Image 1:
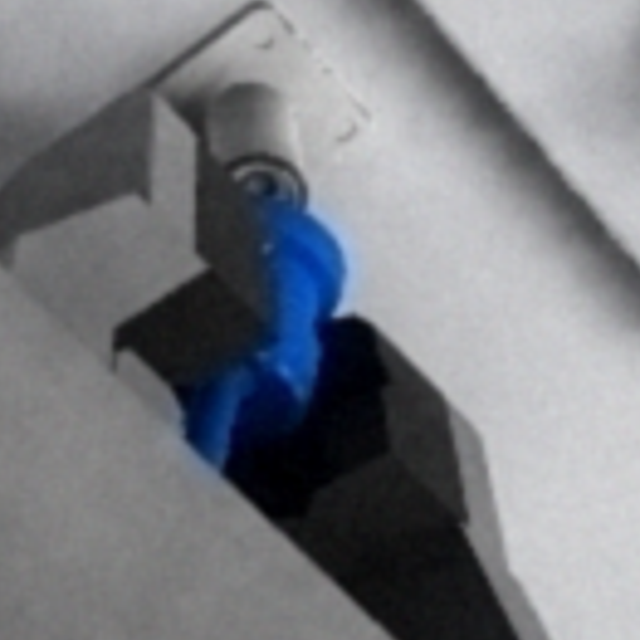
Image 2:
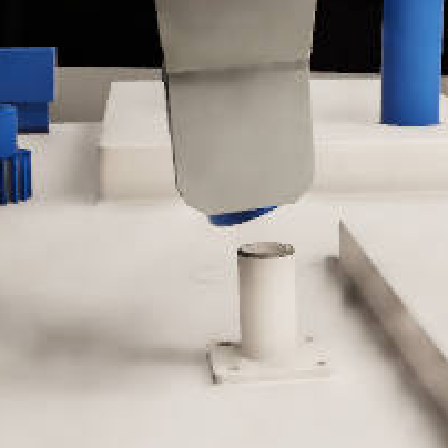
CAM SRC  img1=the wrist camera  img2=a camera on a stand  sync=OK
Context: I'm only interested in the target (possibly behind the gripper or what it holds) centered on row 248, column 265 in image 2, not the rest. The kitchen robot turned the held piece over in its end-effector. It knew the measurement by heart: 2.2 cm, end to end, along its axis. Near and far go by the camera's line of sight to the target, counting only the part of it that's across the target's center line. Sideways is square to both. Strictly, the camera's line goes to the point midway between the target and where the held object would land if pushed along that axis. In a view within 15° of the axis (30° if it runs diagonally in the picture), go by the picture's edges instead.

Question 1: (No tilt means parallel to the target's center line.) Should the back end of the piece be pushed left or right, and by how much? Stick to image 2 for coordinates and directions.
Right, 21°
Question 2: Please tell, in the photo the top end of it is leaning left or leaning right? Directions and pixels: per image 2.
left
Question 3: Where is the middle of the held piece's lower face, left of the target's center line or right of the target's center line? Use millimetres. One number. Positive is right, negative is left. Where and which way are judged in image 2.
-1
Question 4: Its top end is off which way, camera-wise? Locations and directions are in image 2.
Toward the camera.
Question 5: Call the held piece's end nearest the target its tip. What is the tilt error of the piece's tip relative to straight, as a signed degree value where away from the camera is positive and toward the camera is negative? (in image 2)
+5°
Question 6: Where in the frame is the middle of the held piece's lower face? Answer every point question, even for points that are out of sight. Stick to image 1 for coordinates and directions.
(259, 252)
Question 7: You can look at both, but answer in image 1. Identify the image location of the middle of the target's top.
(259, 199)
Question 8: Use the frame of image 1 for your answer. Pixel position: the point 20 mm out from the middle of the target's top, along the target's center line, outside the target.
(274, 331)
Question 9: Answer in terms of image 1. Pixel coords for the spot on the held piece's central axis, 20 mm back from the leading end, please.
(202, 448)
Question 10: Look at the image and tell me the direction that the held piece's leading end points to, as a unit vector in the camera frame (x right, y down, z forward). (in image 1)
[0.30, -0.61, 0.74]
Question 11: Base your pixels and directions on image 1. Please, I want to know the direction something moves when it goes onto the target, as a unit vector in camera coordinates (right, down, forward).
[0.05, -0.39, 0.92]
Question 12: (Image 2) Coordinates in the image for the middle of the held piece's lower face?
(257, 204)
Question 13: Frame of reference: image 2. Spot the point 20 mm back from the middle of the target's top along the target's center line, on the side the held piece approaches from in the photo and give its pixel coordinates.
(264, 104)
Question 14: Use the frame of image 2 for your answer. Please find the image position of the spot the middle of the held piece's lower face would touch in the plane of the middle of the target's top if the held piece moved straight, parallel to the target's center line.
(258, 249)
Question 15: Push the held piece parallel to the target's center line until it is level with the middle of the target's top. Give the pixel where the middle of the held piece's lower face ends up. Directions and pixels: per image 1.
(255, 214)
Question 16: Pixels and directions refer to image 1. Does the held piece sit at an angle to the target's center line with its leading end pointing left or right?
Right
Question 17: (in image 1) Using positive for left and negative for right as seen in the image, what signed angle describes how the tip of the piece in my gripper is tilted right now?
-17°
